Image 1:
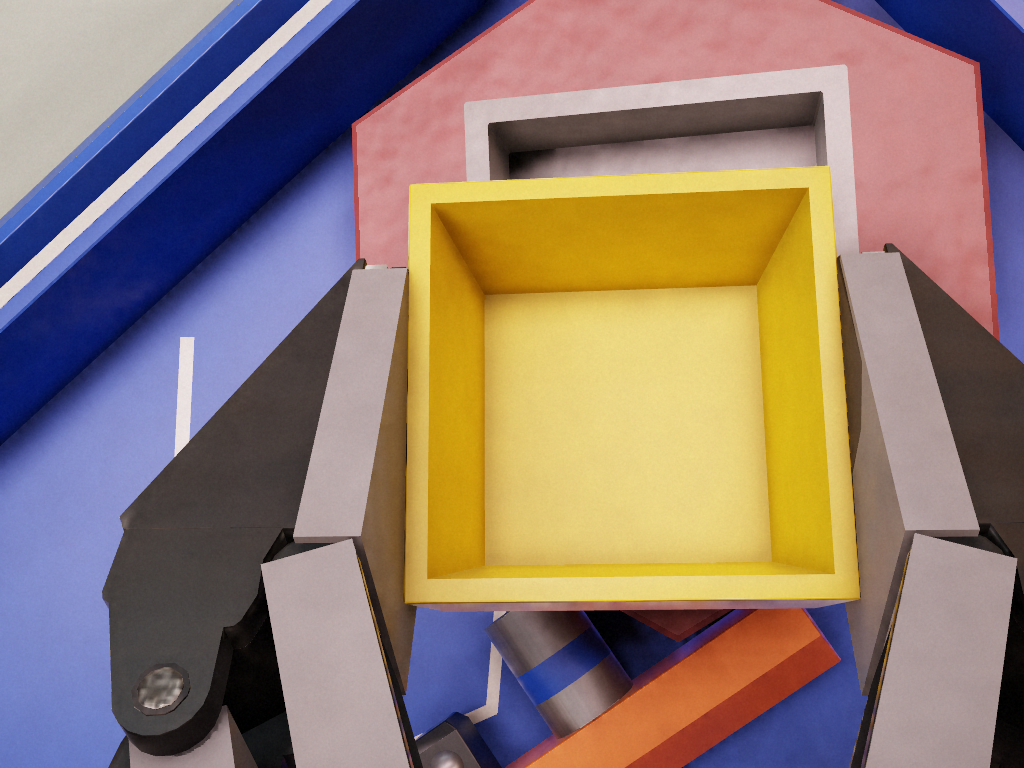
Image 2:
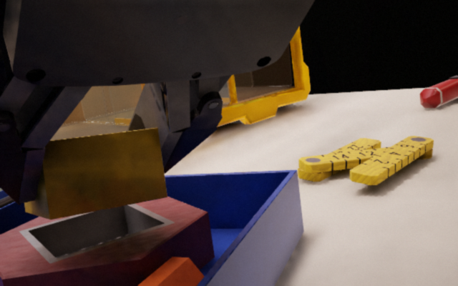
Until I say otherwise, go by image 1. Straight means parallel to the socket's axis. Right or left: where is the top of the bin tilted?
right
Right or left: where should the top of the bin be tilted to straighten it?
left
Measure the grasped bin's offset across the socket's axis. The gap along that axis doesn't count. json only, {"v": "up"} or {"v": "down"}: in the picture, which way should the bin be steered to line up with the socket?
{"v": "up"}
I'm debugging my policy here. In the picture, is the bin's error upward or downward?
Downward
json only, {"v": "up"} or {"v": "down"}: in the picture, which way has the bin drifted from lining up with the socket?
{"v": "down"}
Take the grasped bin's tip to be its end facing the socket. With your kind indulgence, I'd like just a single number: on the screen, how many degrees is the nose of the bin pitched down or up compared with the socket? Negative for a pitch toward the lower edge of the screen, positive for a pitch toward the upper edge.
-9°
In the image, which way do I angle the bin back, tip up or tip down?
Tip up
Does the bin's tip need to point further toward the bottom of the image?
No
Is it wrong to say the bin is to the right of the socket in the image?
Yes
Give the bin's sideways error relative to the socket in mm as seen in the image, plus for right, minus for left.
-3.9 mm
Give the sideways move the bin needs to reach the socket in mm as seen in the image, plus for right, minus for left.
+3.9 mm
